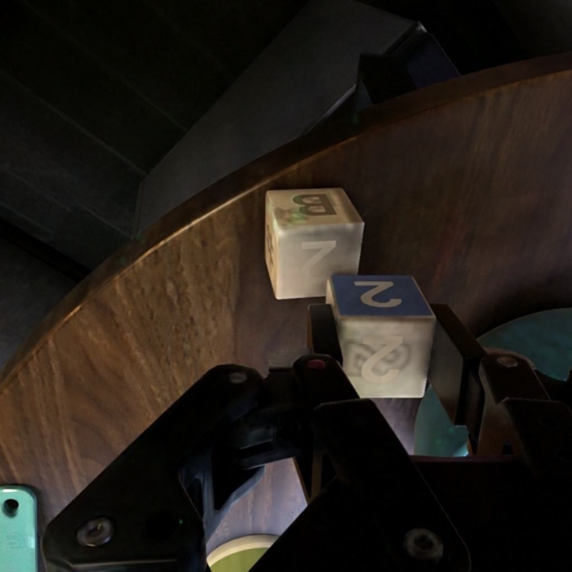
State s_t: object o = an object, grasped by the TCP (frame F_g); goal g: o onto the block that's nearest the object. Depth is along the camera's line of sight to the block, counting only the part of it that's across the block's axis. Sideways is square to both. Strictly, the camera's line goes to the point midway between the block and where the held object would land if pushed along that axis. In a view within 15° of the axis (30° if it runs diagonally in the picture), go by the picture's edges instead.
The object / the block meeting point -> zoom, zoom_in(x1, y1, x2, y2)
zoom_in(130, 110, 440, 420)
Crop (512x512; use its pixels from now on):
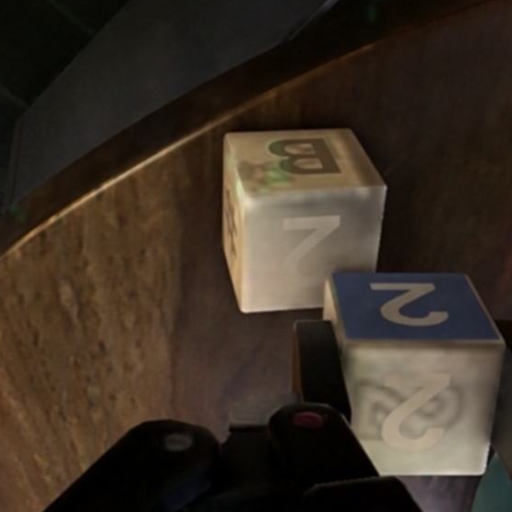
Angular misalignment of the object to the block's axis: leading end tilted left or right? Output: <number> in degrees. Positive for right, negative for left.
+4
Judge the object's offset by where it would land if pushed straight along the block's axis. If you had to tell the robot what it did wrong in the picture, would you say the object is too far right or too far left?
I'd say it's too far right.
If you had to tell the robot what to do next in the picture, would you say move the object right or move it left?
I'd say move it left.
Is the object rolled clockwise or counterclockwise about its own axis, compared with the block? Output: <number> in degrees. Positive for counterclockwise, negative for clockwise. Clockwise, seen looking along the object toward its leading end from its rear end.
0
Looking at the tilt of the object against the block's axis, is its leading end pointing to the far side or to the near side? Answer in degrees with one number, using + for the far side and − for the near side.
+10
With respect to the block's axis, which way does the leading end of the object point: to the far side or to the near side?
far side
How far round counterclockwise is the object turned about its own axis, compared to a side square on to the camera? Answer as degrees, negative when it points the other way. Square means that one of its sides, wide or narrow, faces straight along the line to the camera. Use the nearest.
-21
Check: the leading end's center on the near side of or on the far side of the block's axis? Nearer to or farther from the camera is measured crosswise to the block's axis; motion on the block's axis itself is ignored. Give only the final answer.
far side
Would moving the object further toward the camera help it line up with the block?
Yes
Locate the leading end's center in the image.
(390, 334)
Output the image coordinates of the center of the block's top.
(311, 252)
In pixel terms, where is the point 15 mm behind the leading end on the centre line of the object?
(402, 371)
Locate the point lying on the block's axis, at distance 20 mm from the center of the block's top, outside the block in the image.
(334, 307)
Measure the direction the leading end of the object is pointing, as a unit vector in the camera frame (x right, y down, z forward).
[-0.03, -0.44, 0.90]
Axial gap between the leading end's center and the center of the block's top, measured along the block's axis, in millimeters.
8.7 mm
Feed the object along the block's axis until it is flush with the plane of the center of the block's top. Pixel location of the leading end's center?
(379, 310)
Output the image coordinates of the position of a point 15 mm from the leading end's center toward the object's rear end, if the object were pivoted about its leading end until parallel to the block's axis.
(412, 379)
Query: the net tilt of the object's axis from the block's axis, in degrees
11
